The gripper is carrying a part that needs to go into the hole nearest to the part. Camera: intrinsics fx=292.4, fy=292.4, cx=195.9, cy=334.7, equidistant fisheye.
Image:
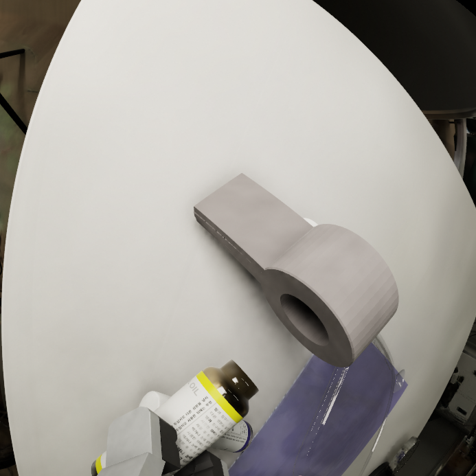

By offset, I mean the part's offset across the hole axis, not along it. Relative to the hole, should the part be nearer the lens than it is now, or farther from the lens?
Farther
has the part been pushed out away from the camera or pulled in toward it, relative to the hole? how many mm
pulled in toward the camera, 1.9 mm
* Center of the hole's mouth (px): [303, 320]
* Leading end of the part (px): [244, 374]
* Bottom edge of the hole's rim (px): [326, 345]
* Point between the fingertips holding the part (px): [173, 440]
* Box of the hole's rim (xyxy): [280, 293, 328, 345]
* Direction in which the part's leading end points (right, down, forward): [0.76, -0.65, 0.03]
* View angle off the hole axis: 70 degrees
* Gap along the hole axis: 32.2 mm
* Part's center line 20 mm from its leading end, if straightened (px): [204, 410]
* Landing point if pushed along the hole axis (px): [305, 319]
